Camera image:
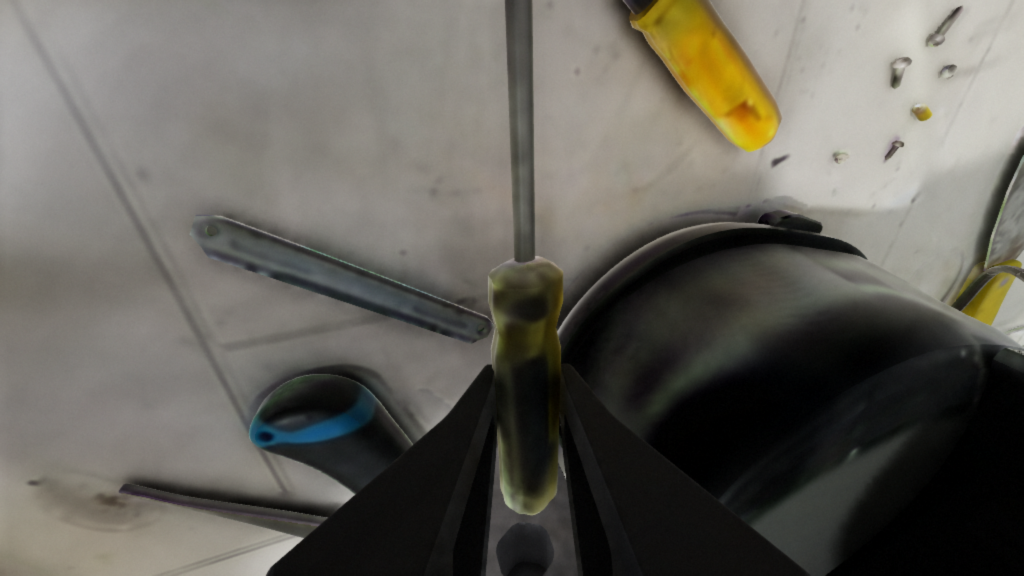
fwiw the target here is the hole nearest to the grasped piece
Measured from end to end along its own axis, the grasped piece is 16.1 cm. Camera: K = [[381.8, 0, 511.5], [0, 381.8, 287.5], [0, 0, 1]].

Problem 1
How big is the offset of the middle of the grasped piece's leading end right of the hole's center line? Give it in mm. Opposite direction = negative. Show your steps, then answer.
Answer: Leading end at (528, 498), hole at (525, 550)
Gap along the axis ≈ 38.0 mm
Pushed straight in, it lands at (530, 555)
Its miss has a component of 5.8 px right
Scale that way ≈ 2.47 px/mm
Offset = 5.8 / 2.47 = 2.3 mm
Answer: 2.3
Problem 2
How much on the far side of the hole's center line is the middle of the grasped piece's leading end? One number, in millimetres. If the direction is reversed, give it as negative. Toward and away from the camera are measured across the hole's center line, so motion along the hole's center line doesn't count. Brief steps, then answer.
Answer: Leading end at (528, 498), hole at (525, 550)
Gap along the axis ≈ 38.0 mm
Pushed straight in, it lands at (530, 555)
Its miss has a component of 4.4 px toward the camera
Scale that way ≈ 2.71 px/mm
Offset = 4.4 / 2.71 = 1.6 mm
Answer: -1.6
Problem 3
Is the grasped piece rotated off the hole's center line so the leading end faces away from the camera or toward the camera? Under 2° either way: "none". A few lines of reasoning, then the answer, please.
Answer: Leading end at (528, 498)
50 mm back along its center line: (526, 386)
If it were straight, that would be at (524, 395)
The difference has a component of 9.5 px away from the camera
At about 2.48 px/mm, that's 9.5 / 2.48 = 3.8 mm
Its rear end leans asin(3.8 / 50) = 4° that way, so its leading end points toward the camera
Answer: Toward
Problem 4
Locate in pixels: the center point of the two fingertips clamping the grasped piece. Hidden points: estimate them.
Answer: (528, 379)
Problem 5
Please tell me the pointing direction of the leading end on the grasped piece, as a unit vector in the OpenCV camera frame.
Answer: [0.04, 0.90, 0.43]
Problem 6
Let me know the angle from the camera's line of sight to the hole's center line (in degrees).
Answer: 26
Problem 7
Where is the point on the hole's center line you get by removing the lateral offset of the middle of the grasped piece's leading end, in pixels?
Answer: (522, 494)
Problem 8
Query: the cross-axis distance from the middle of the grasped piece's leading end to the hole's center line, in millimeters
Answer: 2.8
